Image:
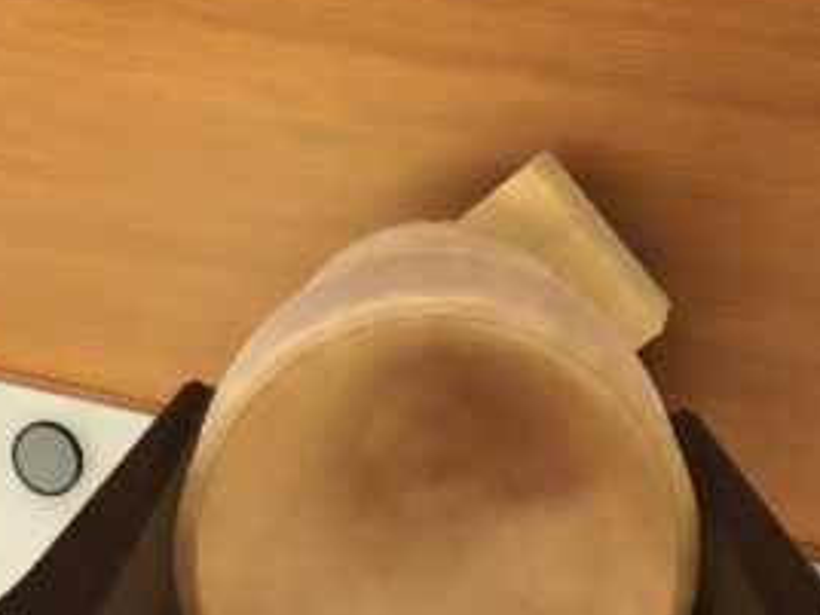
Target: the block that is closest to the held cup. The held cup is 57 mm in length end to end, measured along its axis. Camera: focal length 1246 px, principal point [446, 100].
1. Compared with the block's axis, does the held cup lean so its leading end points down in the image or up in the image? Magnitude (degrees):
down, 1 degree

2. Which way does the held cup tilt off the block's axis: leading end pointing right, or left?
left

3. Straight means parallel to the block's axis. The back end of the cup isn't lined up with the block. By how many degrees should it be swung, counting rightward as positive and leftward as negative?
-15°

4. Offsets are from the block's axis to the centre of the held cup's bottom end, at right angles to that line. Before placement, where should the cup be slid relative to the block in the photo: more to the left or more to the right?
It should be slid more to the right.

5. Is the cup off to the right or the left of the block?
It's off to the left.

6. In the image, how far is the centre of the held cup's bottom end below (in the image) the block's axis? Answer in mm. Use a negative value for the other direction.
7

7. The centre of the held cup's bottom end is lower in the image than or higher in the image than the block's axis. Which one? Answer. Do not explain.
lower

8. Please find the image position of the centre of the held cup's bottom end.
[434, 373]

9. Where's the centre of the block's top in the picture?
[514, 309]

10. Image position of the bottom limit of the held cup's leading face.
[434, 524]

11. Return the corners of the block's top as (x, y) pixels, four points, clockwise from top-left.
[370, 287], [530, 160], [666, 331], [498, 454]

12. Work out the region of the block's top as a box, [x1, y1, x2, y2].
[370, 160, 666, 454]

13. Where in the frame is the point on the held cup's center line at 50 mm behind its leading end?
[437, 527]

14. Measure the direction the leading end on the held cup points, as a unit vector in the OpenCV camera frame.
[-0.02, -0.07, 1.00]

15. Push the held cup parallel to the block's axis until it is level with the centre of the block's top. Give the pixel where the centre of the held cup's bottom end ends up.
[447, 357]
